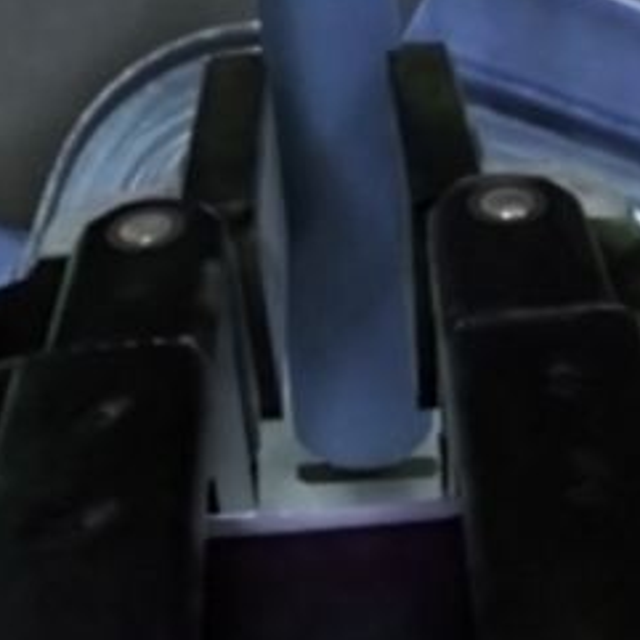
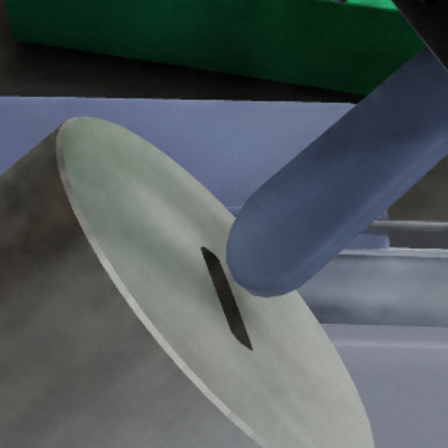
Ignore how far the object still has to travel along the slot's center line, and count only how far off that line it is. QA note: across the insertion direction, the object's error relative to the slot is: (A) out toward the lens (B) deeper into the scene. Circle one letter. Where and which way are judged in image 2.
A
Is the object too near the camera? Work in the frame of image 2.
Yes
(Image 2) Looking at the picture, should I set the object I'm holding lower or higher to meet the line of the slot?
lower
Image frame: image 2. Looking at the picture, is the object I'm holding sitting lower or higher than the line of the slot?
higher
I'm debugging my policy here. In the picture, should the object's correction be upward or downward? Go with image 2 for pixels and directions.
Downward
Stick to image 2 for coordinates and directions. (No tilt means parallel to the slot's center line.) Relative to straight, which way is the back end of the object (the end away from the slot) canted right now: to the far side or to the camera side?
Far side
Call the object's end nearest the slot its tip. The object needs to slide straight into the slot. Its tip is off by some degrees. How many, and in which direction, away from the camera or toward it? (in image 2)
3 degrees, toward the camera.
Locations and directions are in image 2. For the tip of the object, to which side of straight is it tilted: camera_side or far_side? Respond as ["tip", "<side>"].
["tip", "camera_side"]
